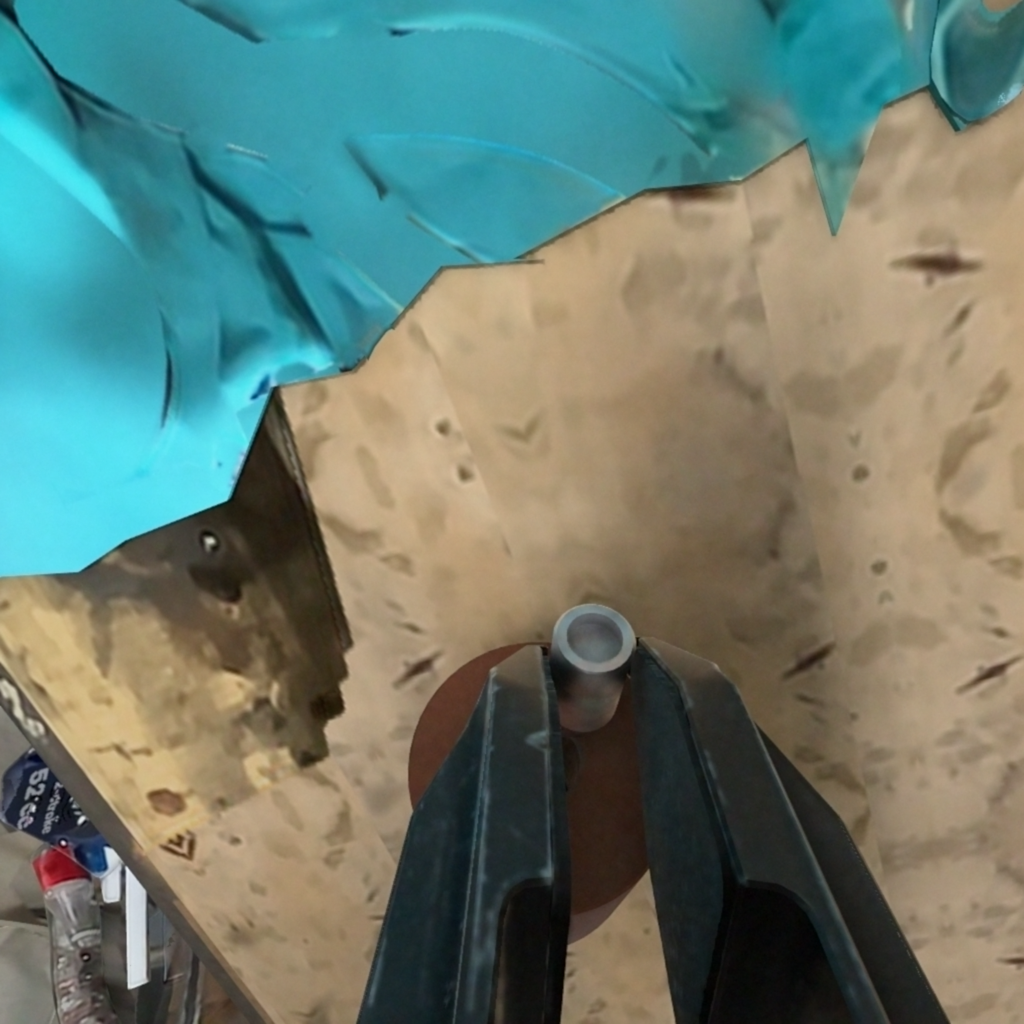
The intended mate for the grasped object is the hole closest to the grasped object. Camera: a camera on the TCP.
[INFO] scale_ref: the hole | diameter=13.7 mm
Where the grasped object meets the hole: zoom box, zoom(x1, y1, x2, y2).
zoom(430, 580, 730, 880)
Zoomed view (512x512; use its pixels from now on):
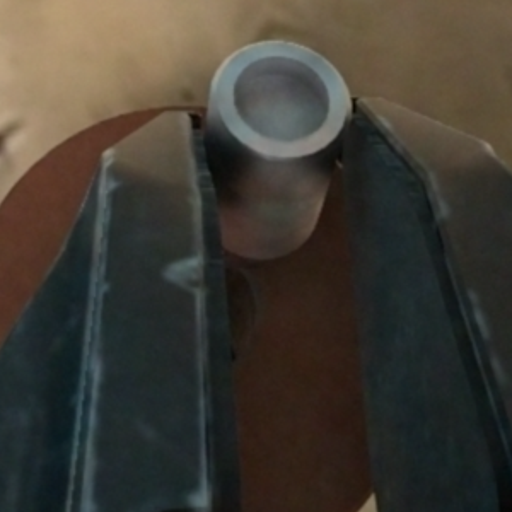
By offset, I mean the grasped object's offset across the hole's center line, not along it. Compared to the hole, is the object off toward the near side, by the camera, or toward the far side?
Toward the far side, 3.8 mm.
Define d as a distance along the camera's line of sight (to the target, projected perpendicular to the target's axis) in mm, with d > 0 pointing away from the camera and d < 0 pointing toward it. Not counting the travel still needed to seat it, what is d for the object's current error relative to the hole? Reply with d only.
3.8
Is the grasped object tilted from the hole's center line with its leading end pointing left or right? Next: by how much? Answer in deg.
0 deg
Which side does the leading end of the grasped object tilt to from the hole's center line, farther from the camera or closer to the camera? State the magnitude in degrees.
Closer, 1 deg
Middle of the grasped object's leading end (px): [241, 265]
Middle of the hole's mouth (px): [193, 307]
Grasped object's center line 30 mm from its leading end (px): [274, 127]
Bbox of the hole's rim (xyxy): [130, 246, 255, 373]
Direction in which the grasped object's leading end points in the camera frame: [-0.03, 0.66, 0.75]
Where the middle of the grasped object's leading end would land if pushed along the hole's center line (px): [236, 284]
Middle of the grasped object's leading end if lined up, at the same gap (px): [196, 289]
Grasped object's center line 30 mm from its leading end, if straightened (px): [276, 131]
